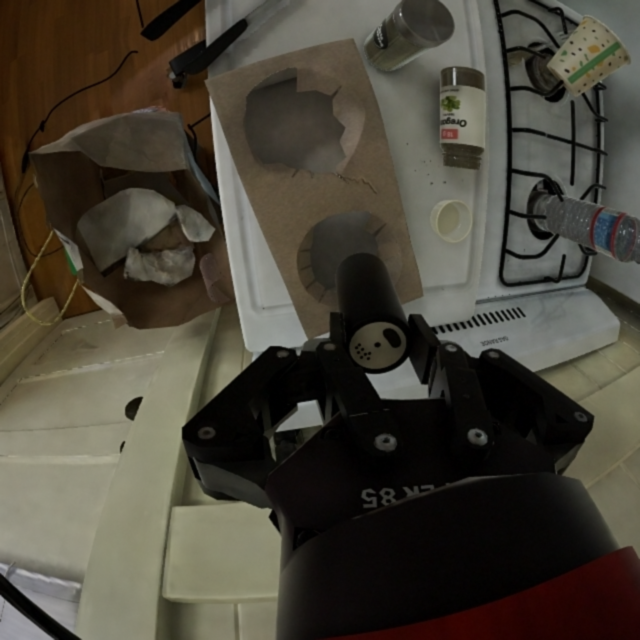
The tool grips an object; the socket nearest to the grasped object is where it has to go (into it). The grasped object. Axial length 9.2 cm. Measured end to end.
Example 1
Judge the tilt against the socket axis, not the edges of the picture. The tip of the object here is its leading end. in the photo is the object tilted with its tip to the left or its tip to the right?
right

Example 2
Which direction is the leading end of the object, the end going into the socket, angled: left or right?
right

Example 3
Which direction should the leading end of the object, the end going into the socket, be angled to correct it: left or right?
left

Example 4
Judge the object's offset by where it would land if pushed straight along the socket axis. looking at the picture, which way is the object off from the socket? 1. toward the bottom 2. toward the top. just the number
1

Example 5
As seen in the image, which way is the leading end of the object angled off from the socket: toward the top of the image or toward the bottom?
top

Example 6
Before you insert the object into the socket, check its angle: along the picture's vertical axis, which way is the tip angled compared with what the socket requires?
Up

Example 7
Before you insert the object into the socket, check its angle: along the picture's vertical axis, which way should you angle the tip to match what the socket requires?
Down

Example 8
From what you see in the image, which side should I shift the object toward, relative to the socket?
The left
